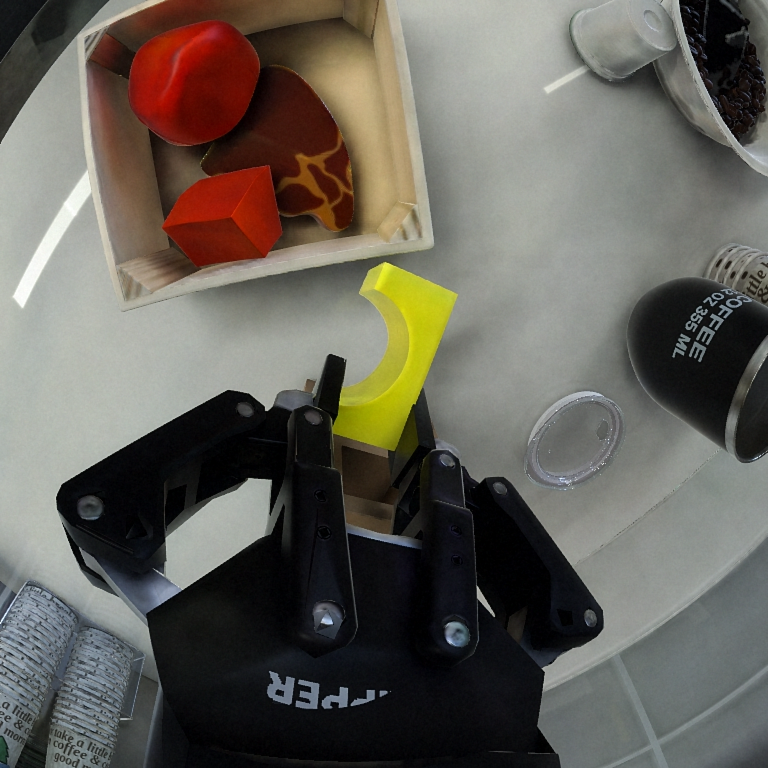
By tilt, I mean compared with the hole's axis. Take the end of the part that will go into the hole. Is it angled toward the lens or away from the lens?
Toward the lens
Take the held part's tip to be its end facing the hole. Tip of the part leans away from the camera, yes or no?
No
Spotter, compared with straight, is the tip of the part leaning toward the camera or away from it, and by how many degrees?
Toward the camera, 17°
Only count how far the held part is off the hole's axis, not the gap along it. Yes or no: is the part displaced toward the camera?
Yes
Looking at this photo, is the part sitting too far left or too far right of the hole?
It's sitting too far left.
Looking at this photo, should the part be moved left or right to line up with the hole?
It should be moved right.
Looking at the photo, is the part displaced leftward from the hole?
Yes
